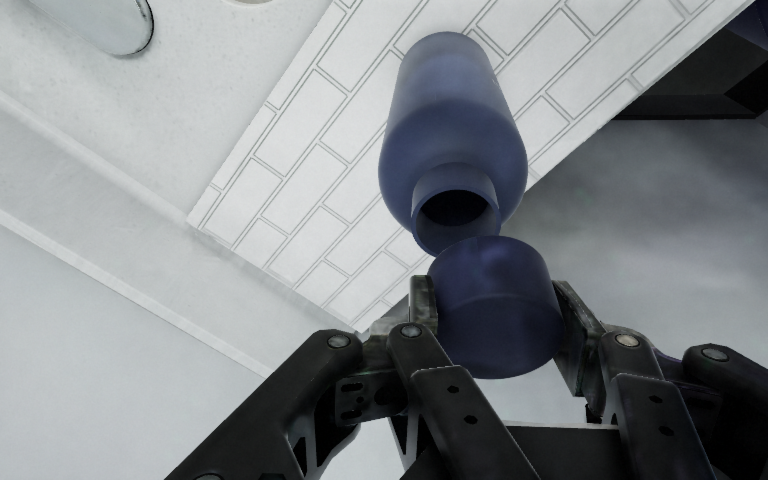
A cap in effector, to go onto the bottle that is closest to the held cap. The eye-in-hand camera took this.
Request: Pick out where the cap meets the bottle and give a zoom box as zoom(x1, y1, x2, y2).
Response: zoom(330, 140, 600, 410)
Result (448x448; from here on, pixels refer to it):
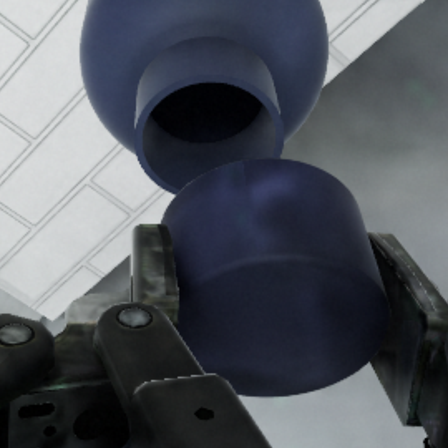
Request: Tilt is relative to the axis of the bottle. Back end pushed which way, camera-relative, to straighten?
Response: Toward the camera.
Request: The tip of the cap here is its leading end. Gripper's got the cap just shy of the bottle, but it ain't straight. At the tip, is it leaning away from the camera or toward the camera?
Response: Toward
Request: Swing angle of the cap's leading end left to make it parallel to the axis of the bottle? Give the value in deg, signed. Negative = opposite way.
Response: -1
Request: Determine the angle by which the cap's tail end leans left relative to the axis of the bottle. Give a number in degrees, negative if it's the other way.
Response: -1
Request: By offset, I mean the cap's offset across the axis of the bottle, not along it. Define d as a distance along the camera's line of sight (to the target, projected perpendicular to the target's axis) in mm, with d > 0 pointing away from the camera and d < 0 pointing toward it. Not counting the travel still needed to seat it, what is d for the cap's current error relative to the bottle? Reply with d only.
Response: 5
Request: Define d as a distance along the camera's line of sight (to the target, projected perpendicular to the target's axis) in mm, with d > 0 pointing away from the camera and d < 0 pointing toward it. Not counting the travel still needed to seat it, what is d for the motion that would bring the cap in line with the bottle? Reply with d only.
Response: -5
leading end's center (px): [258, 231]
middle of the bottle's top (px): [208, 141]
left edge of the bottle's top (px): [134, 150]
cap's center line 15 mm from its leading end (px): [266, 284]
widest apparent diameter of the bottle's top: 150 px
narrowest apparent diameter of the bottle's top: 125 px
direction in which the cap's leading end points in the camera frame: [0.04, -0.65, 0.76]
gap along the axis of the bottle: 31 mm
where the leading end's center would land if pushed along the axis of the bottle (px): [246, 153]
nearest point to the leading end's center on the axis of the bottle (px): [214, 218]
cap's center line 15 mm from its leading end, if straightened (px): [265, 278]
